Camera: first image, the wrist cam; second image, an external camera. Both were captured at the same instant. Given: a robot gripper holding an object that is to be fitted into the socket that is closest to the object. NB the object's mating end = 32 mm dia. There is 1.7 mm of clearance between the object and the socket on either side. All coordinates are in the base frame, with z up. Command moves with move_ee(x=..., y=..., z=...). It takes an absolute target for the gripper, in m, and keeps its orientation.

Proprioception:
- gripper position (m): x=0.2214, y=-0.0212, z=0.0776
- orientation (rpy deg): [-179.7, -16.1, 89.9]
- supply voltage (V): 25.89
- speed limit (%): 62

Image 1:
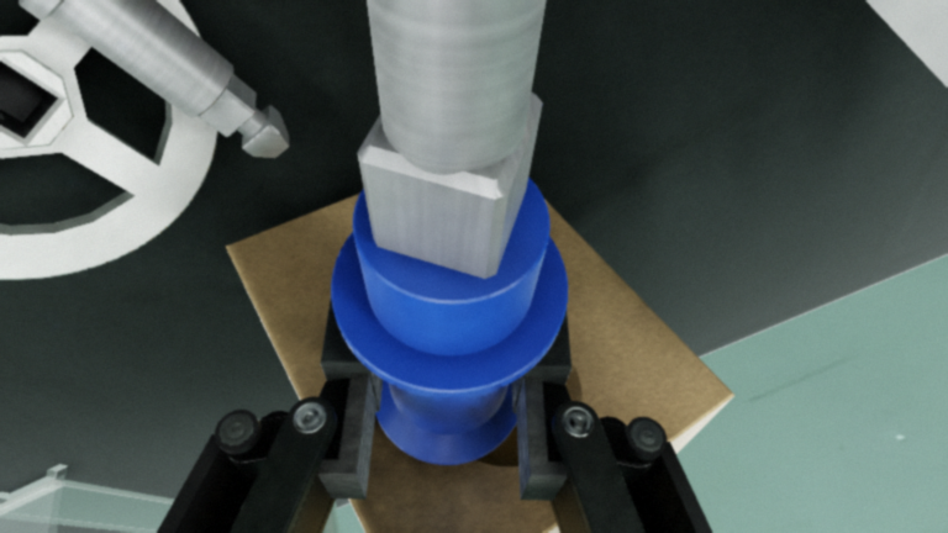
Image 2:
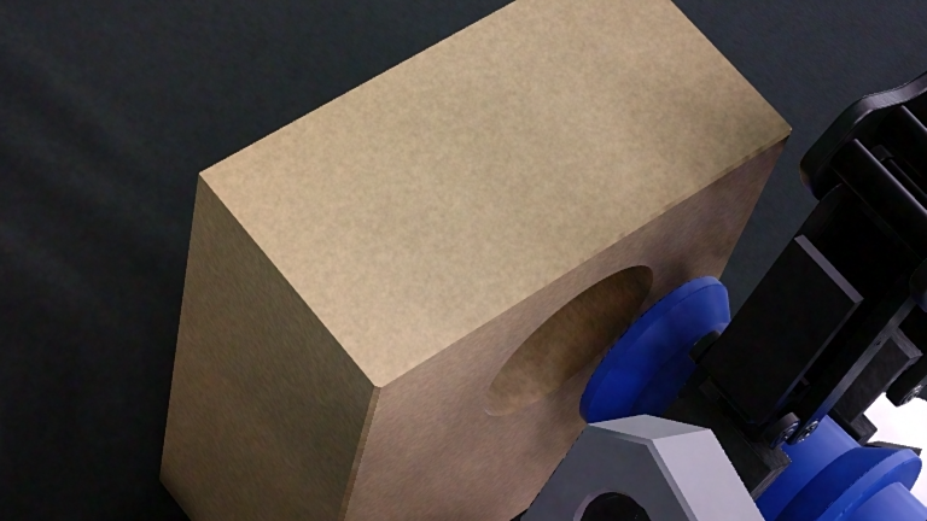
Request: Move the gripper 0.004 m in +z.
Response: move_ee(x=0.2214, y=-0.0212, z=0.0816)
